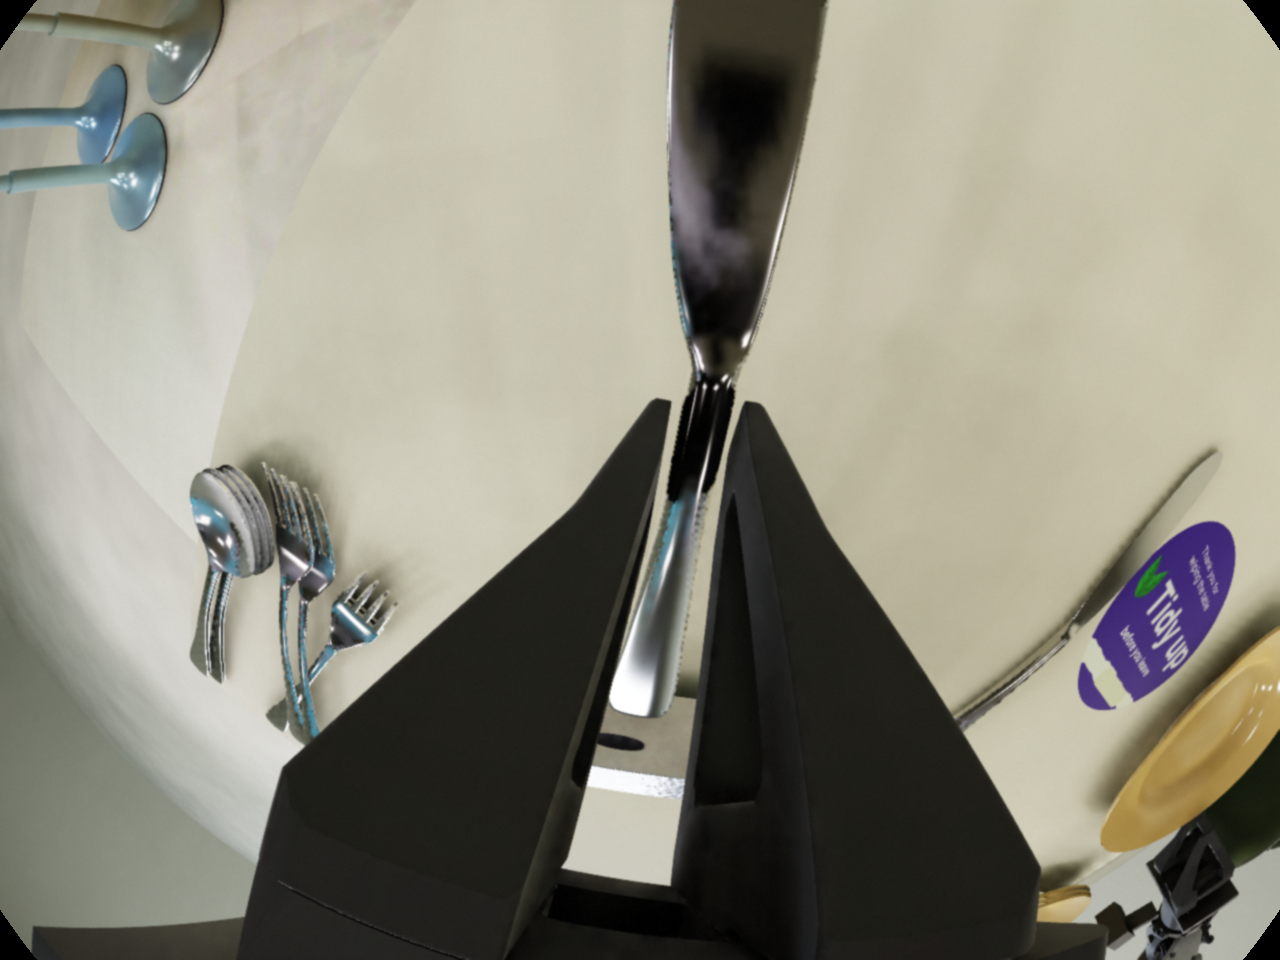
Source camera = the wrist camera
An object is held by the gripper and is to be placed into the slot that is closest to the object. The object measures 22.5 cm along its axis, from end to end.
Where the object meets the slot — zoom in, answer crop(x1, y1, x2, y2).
crop(530, 620, 750, 840)
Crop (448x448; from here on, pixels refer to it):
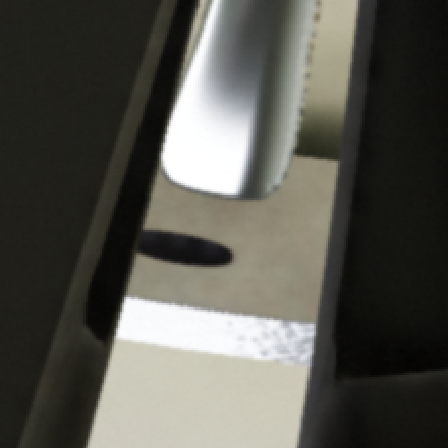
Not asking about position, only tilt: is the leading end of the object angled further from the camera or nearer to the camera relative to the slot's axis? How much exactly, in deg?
nearer, 1°
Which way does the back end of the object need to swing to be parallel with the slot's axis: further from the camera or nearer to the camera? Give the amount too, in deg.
nearer, 1°
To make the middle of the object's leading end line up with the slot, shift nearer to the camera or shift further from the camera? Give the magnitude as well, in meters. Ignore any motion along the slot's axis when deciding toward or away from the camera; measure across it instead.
further, 0.0031 m
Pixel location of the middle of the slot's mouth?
(177, 248)
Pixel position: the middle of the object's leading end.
(215, 192)
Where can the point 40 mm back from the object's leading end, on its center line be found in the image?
(251, 49)
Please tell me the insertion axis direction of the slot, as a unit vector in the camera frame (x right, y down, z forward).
[-0.11, 0.77, 0.63]
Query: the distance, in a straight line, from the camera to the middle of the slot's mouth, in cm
19.7 cm
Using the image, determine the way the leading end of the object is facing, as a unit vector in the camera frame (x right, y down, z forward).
[-0.11, 0.78, 0.62]
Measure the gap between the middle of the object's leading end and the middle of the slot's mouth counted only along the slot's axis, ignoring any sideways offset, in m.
0.0321 m
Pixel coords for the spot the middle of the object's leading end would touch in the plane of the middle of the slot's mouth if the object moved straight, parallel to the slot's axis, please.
(196, 268)
